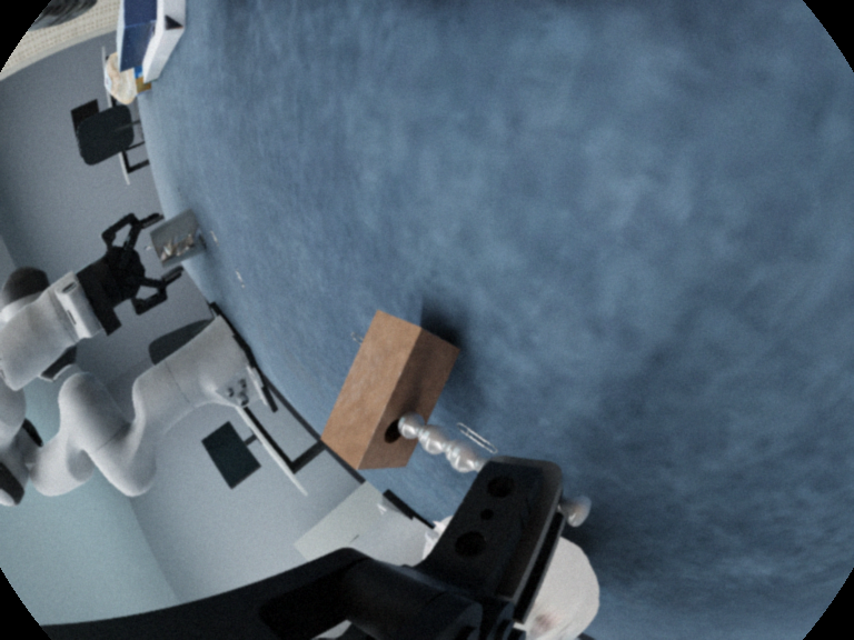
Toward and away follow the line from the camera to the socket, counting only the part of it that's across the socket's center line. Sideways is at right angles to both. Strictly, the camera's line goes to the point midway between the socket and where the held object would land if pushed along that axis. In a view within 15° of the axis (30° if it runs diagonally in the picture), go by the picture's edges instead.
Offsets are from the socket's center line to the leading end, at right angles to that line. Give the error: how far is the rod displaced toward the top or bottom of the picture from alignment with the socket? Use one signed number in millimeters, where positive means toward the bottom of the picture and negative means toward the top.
-6 mm

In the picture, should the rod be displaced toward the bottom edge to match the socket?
Yes

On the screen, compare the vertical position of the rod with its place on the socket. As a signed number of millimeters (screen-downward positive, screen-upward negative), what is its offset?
-6 mm

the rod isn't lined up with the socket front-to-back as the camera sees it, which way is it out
back, away from the camera

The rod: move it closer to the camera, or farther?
Closer

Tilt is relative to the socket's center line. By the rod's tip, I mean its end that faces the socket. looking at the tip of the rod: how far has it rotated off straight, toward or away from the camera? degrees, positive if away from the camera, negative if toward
+18°
